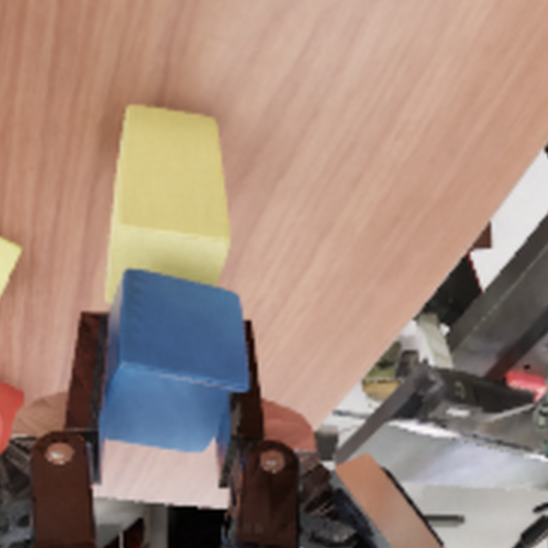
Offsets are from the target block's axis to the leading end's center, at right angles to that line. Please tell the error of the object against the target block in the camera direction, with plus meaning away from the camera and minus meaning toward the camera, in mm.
+7 mm
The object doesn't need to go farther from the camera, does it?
No, it doesn't.
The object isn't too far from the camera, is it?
Yes, it is.
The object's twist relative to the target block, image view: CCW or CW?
CW
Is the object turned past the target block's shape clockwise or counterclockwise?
clockwise
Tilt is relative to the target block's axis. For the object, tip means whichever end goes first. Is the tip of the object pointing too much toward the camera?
No
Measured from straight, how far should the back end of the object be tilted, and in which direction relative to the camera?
3°, away from the camera
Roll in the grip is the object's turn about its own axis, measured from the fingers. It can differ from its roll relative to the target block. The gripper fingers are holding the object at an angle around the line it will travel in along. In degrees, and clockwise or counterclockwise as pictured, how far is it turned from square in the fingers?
14 degrees, clockwise
